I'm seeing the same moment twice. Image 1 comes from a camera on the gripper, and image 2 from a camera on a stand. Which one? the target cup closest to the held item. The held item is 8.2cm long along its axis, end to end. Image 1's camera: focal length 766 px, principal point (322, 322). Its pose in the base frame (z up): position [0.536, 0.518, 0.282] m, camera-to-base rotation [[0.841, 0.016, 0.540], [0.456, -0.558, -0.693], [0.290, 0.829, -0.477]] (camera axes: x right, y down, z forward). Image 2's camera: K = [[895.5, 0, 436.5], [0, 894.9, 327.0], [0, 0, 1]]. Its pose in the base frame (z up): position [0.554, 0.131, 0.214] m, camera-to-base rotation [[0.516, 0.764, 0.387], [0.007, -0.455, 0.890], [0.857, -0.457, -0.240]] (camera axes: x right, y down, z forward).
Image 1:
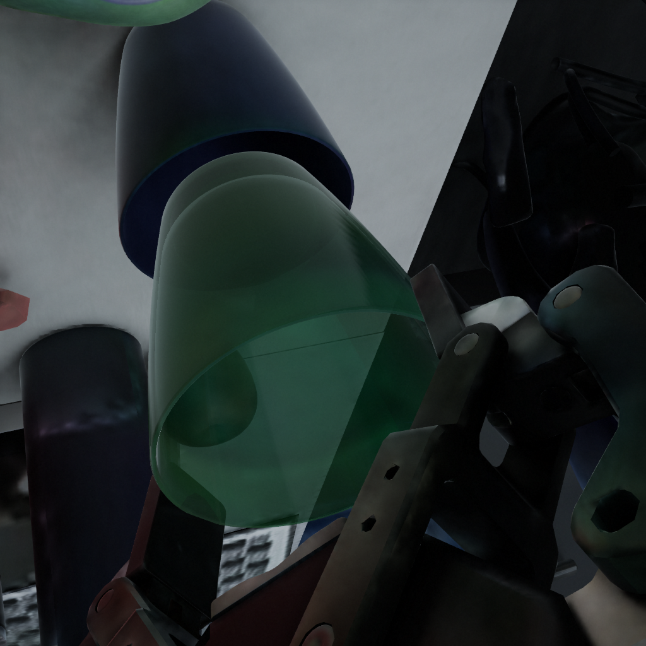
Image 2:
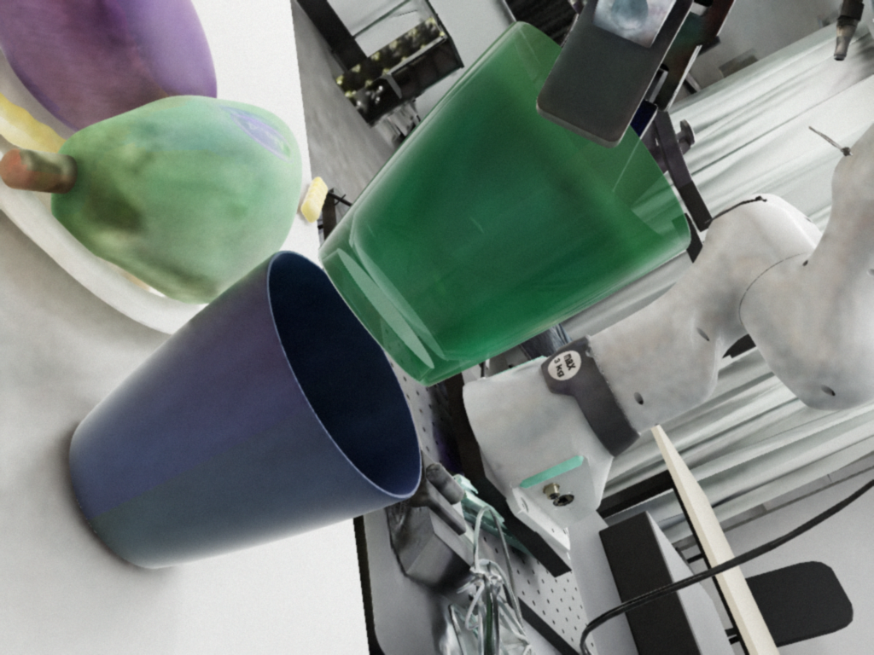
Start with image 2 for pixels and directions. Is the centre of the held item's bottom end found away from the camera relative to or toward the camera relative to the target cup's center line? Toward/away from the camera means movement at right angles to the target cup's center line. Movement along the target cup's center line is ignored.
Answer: away

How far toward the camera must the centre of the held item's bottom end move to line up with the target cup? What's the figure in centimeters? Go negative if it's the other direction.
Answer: +0.71

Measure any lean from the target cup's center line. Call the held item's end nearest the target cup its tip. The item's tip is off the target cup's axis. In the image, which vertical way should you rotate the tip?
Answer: Up

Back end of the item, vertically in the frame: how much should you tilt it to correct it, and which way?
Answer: 10°, down

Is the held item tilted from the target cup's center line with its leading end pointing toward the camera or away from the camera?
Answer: toward

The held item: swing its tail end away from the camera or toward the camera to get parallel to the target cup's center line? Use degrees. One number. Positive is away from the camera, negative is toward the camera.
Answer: -10
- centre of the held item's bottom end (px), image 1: (243, 222)
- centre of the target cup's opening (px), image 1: (241, 217)
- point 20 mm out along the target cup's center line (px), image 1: (256, 265)
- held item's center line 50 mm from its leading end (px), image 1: (288, 334)
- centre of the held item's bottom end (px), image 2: (372, 319)
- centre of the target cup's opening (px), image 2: (348, 371)
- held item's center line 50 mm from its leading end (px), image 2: (509, 210)
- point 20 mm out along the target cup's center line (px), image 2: (407, 340)
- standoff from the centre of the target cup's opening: 1.16 cm
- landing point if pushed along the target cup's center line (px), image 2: (339, 337)
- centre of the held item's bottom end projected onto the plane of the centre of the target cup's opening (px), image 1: (234, 193)
